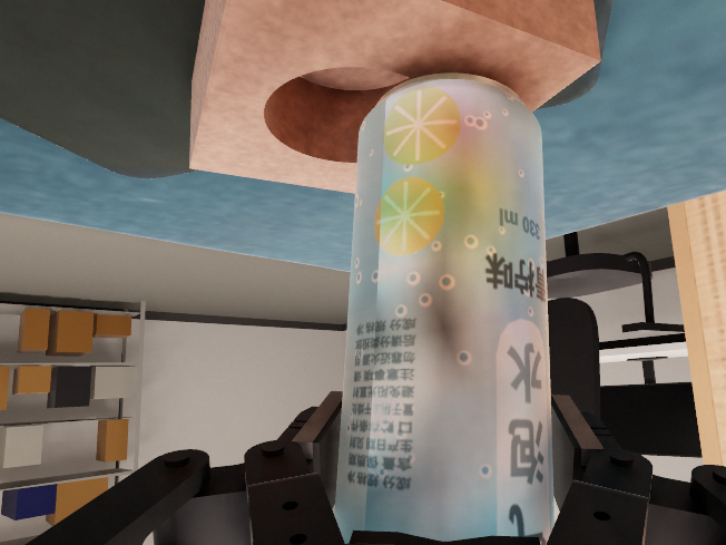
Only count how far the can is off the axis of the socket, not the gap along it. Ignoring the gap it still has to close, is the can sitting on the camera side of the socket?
Yes
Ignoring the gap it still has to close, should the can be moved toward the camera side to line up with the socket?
No
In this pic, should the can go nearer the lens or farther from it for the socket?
Farther
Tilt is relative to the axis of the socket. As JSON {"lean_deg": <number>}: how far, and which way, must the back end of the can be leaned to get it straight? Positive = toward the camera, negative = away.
{"lean_deg": -4}
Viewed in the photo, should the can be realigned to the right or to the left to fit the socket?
Left
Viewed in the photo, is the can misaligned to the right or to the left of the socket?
Right
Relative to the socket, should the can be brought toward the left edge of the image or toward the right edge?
It should be brought toward the left edge.
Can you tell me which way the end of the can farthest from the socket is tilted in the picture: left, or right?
Left
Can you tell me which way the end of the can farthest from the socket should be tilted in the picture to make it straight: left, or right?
Right
